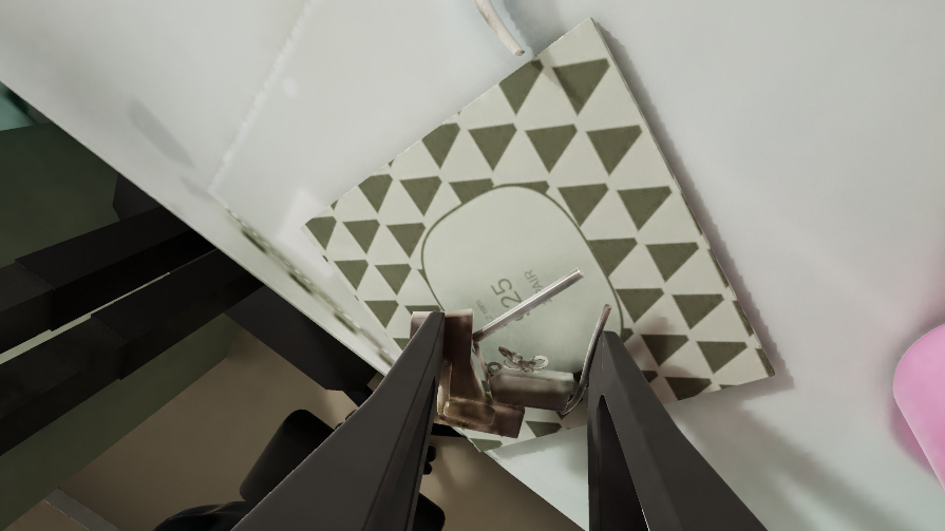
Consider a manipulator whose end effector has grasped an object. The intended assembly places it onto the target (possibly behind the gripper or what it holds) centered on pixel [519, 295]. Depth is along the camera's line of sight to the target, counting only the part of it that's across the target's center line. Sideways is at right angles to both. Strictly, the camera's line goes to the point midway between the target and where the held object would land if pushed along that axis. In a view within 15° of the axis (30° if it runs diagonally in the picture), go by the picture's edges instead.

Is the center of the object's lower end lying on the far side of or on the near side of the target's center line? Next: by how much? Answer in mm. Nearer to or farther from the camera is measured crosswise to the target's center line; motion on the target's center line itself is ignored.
12.8 mm to the far side
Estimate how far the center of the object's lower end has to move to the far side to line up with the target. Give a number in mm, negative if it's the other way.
-12.8
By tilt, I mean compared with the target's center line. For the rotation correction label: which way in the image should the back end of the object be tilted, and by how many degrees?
Left, 13°
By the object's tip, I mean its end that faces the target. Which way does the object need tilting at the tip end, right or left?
Right
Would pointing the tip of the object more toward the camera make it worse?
No
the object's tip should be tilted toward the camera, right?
yes
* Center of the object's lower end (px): (499, 361)
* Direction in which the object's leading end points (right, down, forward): [0.04, -0.50, 0.86]
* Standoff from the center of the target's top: 12.9 mm
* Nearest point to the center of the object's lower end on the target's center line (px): (506, 320)
